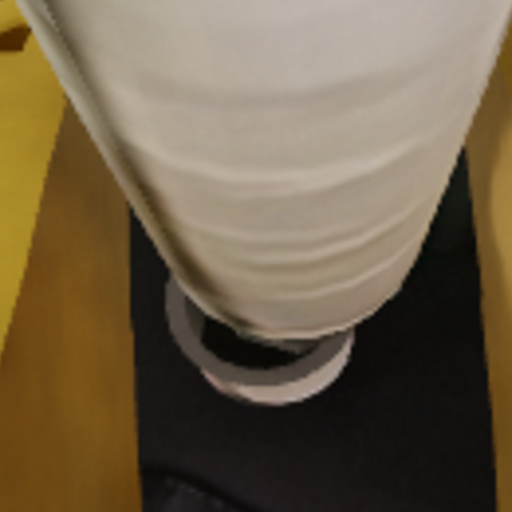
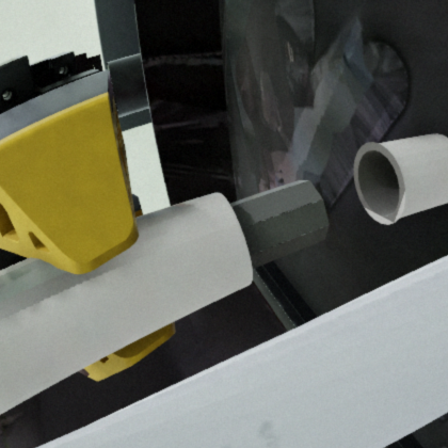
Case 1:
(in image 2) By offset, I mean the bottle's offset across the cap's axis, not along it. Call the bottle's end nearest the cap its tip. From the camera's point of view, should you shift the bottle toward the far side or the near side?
The near side

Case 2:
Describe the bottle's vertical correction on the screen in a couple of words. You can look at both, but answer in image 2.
Move it up
